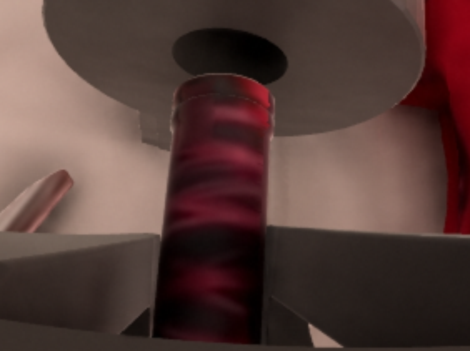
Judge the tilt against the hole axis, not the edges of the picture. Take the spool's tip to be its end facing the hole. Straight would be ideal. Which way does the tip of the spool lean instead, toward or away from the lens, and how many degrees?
Away from the lens, 2.5°
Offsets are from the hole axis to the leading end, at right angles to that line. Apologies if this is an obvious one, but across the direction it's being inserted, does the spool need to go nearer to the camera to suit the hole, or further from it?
nearer
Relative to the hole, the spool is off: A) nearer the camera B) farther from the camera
B
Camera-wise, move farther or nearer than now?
Nearer
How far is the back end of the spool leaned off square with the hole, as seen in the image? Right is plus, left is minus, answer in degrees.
3.8°
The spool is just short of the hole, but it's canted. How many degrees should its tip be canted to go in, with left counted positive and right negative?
-3.8°
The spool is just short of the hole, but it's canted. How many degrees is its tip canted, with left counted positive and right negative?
+3.8°
